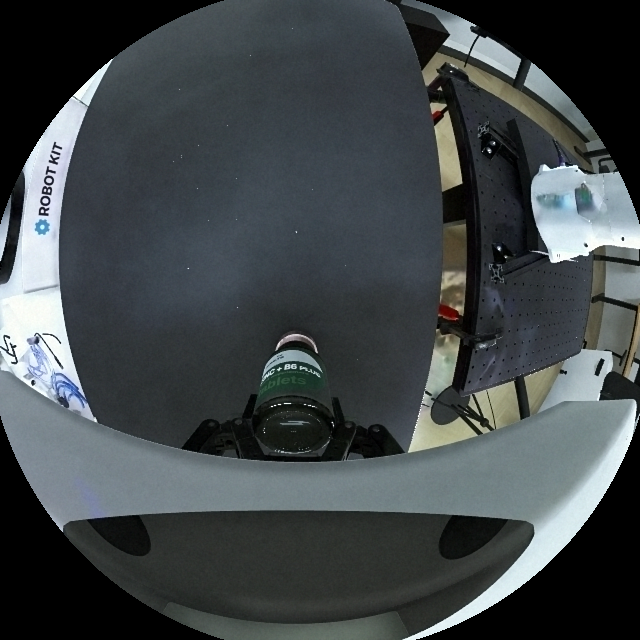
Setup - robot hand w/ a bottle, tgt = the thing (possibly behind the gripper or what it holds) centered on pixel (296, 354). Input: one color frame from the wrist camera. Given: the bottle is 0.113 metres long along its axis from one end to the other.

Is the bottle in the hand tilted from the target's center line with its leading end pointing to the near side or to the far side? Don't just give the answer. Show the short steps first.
If it were straight, the bottle would be seen about 23° from end-on
It's seen about 29° from end-on
Its tail end leans 29 - 23 = 6° to the far side, so its leading end points to the near side
Final answer: near side
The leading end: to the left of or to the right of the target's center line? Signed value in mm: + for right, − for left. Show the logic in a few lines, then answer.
Leading end at [295, 359], target at [296, 354]
Gap along the axis ≈ 25.0 mm
Pushed straight in, it lands at [296, 351]
Its miss has a component of 0.3 px left
Scale that way ≈ 0.8 px/mm
Offset = 0.3 / 0.8 = 0.4 mm
Final answer: -0.4
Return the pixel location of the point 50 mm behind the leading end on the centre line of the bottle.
[294, 384]
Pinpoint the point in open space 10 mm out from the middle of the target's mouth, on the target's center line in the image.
[296, 357]
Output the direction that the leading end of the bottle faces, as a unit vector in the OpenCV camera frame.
[-0.07, -0.34, 0.94]
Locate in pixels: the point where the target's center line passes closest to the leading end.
[296, 362]
